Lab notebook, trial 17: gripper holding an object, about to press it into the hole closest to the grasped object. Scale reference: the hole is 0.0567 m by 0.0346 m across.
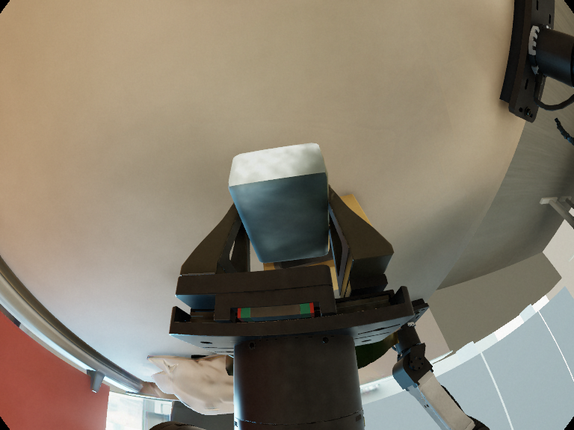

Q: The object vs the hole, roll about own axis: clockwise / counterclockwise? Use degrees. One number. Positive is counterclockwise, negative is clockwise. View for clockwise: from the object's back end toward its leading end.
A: -7

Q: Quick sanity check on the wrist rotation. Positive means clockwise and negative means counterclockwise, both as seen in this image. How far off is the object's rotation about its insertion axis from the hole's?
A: 7°

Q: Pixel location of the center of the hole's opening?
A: (308, 247)

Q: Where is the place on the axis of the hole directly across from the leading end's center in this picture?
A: (306, 233)

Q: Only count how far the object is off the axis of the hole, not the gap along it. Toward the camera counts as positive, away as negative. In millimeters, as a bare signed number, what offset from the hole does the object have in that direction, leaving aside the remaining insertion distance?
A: 9.4

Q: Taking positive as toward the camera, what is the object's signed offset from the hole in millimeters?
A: +9.4 mm

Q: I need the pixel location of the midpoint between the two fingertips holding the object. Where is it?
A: (284, 194)

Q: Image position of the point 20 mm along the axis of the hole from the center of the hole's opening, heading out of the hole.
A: (305, 231)

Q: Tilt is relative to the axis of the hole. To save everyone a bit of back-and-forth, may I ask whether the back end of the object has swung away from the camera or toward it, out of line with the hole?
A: Toward

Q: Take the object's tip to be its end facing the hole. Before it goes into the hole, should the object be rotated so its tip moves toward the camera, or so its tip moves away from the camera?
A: It should be rotated so its tip moves toward the camera.

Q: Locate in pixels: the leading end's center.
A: (292, 244)

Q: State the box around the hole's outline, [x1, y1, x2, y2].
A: [274, 226, 345, 269]

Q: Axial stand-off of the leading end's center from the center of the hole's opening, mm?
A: 17.3 mm

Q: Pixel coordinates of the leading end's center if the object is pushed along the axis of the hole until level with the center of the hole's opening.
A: (296, 258)

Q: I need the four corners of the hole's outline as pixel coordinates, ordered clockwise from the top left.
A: (274, 240), (333, 226), (345, 254), (279, 269)

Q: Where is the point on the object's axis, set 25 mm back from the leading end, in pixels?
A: (288, 225)

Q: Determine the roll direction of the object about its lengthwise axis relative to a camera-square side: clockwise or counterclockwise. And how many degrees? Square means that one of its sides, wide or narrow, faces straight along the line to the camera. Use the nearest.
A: 6° clockwise

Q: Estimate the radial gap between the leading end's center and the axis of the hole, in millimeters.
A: 15.4
